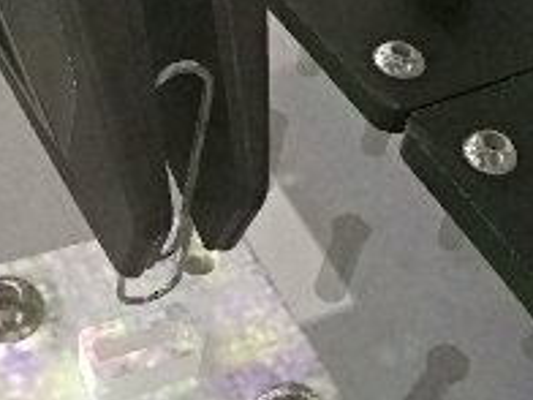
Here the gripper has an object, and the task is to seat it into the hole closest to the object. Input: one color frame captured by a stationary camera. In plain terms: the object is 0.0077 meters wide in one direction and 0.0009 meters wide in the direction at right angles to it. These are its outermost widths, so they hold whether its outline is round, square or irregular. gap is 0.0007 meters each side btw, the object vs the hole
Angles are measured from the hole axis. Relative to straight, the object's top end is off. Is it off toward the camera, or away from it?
toward
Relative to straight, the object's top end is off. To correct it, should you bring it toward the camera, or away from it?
away
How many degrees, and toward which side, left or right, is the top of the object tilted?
3 degrees, right
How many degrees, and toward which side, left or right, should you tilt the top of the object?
3 degrees, left
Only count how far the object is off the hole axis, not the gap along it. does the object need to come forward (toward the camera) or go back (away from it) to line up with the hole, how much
forward, 5 mm
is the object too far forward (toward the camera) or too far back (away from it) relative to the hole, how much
too far back, 5 mm
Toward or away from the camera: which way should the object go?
Toward the camera
